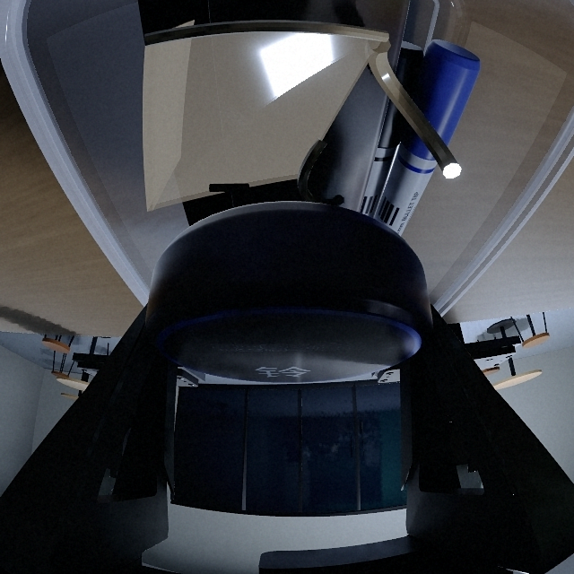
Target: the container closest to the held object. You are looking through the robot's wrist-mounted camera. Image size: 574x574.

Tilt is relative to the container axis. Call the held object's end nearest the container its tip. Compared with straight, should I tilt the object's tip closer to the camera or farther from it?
Farther from the camera.
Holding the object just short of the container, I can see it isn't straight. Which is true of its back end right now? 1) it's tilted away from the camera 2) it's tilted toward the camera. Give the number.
1
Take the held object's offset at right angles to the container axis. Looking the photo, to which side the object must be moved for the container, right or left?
Right
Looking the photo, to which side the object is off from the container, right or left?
Left
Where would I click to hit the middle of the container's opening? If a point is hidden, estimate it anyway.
[305, 284]
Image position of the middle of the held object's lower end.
[288, 293]
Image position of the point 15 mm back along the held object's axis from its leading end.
[289, 340]
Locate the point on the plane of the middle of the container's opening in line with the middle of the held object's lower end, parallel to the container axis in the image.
[288, 282]
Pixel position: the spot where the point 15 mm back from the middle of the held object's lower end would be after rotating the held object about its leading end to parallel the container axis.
[288, 339]
